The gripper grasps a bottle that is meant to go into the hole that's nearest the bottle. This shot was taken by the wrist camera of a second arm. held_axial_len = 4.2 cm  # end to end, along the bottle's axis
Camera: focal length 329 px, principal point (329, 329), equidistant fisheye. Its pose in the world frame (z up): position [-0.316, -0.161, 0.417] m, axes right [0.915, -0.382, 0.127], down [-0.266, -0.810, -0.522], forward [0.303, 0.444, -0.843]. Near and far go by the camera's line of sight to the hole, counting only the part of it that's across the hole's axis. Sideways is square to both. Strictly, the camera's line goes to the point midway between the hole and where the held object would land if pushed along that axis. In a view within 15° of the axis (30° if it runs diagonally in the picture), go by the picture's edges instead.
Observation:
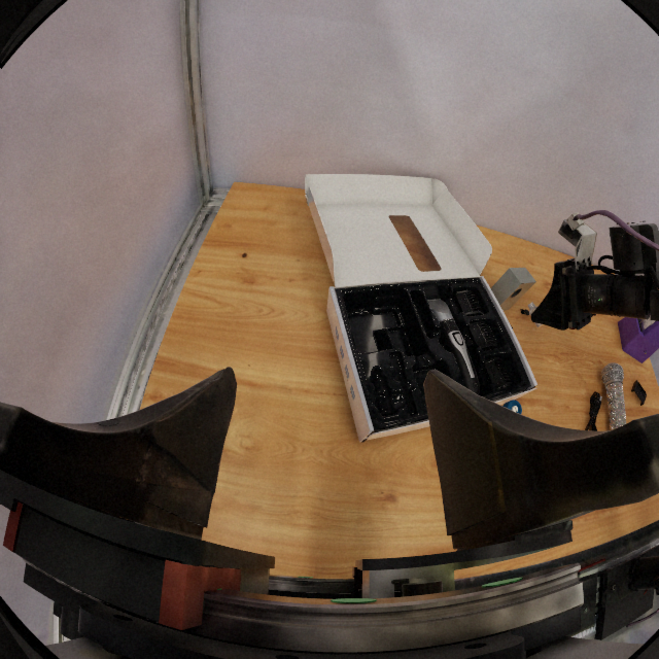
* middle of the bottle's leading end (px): (530, 303)
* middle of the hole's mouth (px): (516, 293)
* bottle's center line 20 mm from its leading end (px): (536, 313)
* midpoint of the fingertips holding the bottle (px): (536, 311)
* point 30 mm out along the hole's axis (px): (525, 306)
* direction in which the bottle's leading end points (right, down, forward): [-0.37, -0.86, 0.34]
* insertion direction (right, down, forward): [-0.38, -0.81, 0.44]
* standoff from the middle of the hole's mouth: 31.7 mm
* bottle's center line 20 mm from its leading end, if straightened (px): (536, 313)
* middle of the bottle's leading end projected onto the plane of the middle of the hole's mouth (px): (519, 289)

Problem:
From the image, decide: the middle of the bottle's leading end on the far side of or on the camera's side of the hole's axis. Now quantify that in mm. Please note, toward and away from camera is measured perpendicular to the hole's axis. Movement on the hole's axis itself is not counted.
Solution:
Can't tell exactly from this view: somewhere between 18.0 mm to the camera's side and 12.0 mm to the far side. I'd look again from closer, or from another side.

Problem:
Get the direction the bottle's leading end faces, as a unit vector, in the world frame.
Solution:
[-0.01, 0.99, 0.11]

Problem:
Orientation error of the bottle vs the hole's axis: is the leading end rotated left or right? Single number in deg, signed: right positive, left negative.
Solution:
4.9

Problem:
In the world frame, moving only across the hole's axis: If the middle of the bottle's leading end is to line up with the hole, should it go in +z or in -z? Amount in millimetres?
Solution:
Unclear from this view: probably between 19.0 mm -z and 9.0 mm -z. A closer look or another angle would help.

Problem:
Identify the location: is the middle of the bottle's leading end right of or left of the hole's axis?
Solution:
right

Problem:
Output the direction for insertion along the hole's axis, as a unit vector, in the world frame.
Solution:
[0.00, 1.00, 0.00]
